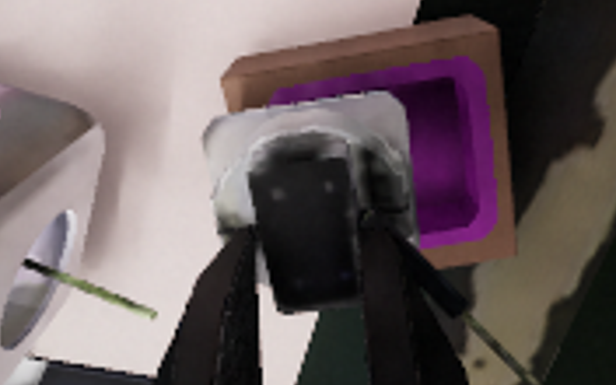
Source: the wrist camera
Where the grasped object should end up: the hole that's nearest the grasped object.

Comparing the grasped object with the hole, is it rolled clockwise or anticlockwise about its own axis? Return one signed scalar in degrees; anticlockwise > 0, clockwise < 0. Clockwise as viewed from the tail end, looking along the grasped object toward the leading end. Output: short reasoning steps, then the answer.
Across its leading end, its midline runs from (218, 201) to (412, 174)
Matched to the hole, that would run from (219, 203) to (411, 171)
So it's rolled about 2° clockwise
Final answer: -2
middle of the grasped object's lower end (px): (314, 187)
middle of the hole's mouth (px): (385, 167)
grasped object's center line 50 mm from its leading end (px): (306, 313)
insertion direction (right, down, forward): [-0.01, -0.31, 0.95]
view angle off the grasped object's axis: 25°
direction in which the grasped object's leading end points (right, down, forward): [-0.01, -0.30, 0.95]
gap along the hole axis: 17.3 mm
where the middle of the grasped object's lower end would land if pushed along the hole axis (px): (316, 161)
